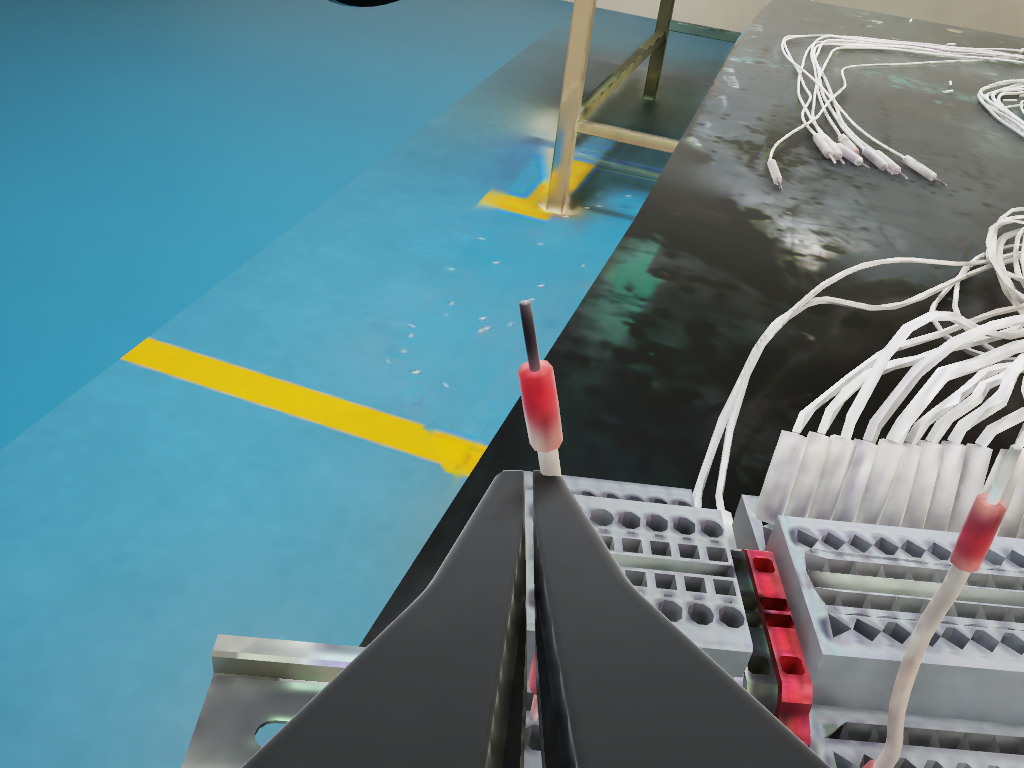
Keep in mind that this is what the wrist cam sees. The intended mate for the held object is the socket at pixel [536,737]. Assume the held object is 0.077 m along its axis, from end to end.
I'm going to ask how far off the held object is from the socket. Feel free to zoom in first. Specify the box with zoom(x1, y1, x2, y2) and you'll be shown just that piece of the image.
zoom(450, 548, 670, 768)
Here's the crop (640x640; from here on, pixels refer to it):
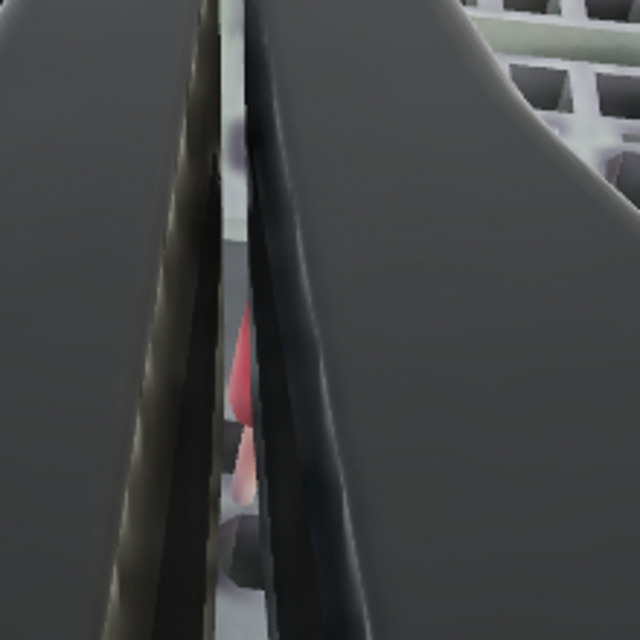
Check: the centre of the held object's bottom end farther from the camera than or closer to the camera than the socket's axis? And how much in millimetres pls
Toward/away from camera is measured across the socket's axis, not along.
Farther, 2.2 mm
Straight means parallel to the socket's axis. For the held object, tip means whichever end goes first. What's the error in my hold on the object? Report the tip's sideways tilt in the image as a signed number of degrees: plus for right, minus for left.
8°
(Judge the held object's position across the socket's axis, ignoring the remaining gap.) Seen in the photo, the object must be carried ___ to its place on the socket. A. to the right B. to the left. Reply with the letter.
A
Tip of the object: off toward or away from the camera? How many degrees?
Away, 6°
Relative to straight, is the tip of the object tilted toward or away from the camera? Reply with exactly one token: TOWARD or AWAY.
AWAY
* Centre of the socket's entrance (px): (251, 551)
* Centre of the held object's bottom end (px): (244, 496)
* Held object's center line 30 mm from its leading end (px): (227, 130)
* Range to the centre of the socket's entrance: 15.3 cm
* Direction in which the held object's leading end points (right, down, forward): [0.04, 0.79, 0.61]
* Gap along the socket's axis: 1.5 mm
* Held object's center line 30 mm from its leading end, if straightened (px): (320, 96)
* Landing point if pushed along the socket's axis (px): (241, 513)
